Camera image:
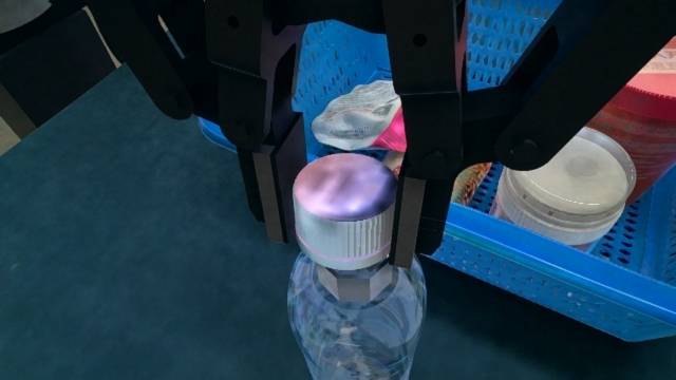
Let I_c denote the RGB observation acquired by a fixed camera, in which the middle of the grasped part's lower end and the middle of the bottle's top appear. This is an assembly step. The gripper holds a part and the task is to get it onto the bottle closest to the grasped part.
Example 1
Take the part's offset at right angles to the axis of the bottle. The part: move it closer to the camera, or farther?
Closer

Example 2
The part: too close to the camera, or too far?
Too far

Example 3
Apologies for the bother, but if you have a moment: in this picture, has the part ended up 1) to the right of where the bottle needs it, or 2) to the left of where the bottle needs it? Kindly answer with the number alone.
2

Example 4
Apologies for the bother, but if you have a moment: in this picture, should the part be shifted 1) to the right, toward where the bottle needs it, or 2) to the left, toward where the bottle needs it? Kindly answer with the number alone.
1

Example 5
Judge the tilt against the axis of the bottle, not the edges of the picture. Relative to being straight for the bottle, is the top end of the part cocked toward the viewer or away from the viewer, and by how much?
Away from the viewer, 10°

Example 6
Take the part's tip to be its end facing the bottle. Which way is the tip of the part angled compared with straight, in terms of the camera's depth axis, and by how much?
Toward the camera, 10°

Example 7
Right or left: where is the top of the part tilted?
right

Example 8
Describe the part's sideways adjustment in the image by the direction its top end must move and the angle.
Left, 3°
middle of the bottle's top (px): (353, 243)
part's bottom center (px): (346, 230)
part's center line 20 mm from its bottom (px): (346, 183)
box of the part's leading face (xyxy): [296, 197, 397, 270]
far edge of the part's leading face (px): (344, 196)
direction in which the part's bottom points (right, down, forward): [0.01, 0.75, 0.66]
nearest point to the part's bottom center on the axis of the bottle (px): (353, 237)
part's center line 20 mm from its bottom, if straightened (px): (343, 192)
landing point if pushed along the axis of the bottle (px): (346, 236)
